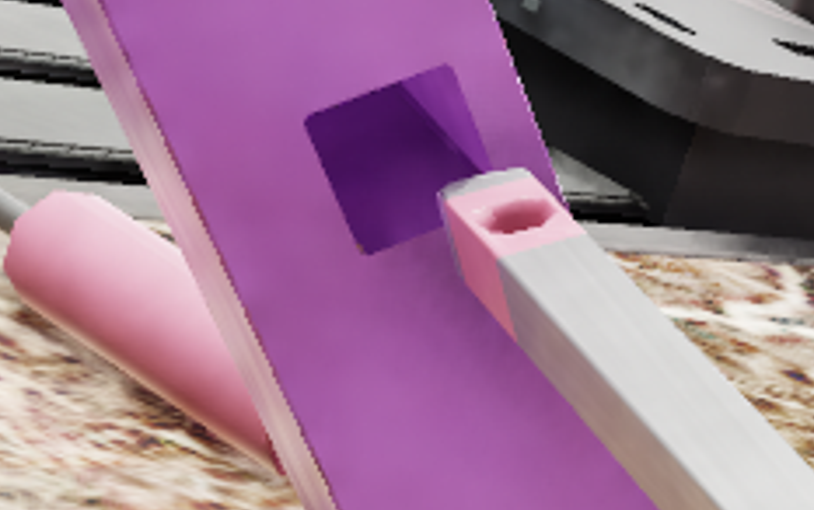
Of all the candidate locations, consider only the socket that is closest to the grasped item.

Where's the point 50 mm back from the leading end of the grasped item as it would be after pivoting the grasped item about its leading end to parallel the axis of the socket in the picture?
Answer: [696, 453]
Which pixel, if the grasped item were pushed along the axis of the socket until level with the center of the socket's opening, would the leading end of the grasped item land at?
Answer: [466, 193]
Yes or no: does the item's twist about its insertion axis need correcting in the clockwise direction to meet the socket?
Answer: No
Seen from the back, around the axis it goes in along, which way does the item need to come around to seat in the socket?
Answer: Counterclockwise
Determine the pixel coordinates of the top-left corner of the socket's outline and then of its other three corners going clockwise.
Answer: [300, 117], [450, 61], [506, 201], [362, 258]
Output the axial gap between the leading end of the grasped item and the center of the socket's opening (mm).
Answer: 0 mm
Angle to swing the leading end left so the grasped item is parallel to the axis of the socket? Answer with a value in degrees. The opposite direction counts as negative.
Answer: 0
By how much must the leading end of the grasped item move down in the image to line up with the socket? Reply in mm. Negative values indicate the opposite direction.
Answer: -3
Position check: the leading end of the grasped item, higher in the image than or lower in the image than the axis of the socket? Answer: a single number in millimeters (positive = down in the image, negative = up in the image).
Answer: 3
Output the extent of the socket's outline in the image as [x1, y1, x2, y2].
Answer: [300, 61, 506, 258]
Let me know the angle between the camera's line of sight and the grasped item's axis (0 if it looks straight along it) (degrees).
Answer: 25°
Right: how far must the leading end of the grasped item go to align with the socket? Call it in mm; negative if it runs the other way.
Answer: -4
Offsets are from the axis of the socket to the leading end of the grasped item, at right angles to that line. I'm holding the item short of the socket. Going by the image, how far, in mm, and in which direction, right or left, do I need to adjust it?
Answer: 4 mm, left
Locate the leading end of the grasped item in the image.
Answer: [467, 195]
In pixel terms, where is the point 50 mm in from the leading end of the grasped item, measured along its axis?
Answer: [702, 455]
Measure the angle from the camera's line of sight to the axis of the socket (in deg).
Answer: 24°
